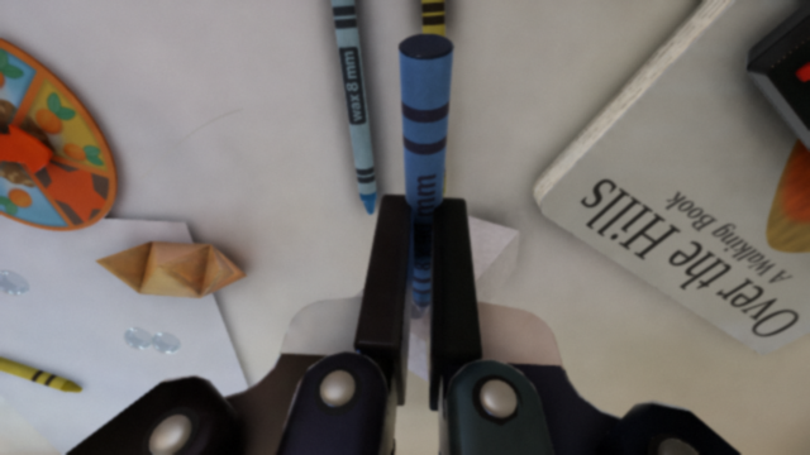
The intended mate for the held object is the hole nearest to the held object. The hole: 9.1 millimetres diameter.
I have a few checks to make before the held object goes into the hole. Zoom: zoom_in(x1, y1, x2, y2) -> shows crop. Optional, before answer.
zoom_in(360, 230, 490, 360)
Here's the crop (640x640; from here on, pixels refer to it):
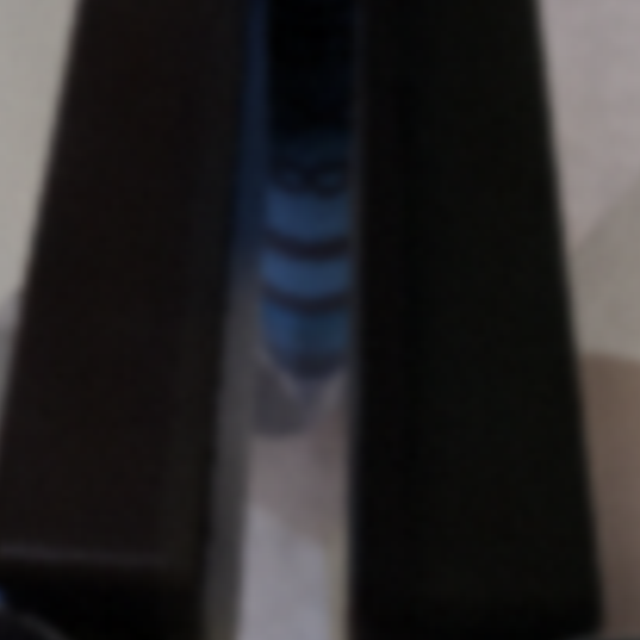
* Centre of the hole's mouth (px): (276, 388)
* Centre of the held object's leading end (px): (309, 390)
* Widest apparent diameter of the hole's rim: 133 px
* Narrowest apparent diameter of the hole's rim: 97 px
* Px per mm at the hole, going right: 14.6
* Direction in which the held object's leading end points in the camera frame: [0.03, 0.62, 0.78]

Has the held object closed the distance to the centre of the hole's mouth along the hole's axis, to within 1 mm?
Yes
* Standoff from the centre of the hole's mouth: 0.2 mm
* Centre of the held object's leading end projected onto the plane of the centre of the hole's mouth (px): (310, 392)
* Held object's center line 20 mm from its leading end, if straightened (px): (295, 157)

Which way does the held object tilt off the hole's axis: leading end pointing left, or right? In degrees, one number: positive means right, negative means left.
-2

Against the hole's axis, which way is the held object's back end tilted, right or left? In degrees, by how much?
2° right

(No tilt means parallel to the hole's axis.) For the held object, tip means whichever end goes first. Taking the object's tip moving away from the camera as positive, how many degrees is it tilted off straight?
19°
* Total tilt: 19°
